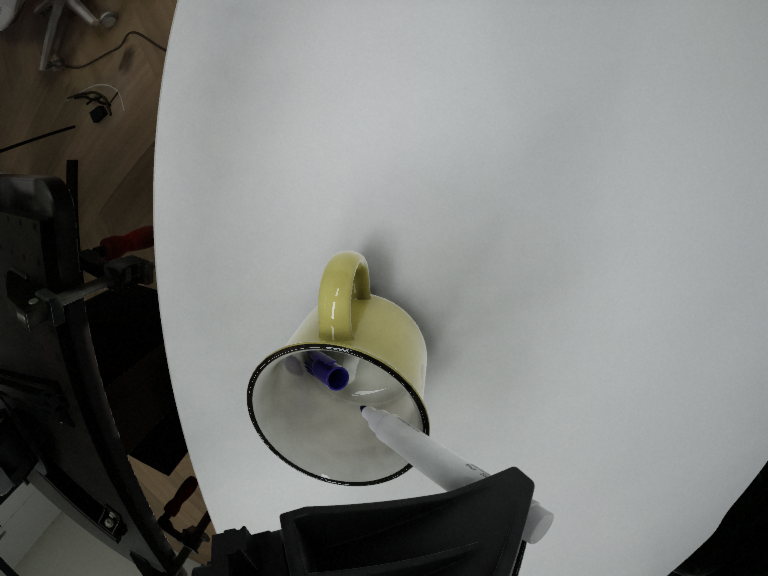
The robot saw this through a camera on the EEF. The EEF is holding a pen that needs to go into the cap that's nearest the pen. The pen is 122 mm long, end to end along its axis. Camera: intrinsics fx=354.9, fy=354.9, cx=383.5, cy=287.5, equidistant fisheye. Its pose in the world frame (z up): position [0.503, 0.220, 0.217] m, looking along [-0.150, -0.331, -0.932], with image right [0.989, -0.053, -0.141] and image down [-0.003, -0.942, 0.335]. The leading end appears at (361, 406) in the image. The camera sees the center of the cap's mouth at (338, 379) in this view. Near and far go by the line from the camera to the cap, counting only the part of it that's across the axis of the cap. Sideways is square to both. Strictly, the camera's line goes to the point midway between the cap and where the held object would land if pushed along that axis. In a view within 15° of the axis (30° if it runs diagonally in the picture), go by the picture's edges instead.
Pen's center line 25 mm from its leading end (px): (384, 424)
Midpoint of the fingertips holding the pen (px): (525, 490)
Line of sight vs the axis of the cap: 33 degrees
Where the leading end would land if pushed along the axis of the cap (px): (339, 391)

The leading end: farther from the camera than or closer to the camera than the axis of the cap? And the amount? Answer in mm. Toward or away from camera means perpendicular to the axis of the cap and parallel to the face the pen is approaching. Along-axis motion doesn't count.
6.3 mm farther

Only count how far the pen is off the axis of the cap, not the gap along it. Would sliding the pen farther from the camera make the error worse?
Yes

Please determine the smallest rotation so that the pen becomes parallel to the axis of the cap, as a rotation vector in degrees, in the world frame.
[0, 2, 0]

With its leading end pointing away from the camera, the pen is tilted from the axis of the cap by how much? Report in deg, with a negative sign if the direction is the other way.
+1
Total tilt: 2 degrees
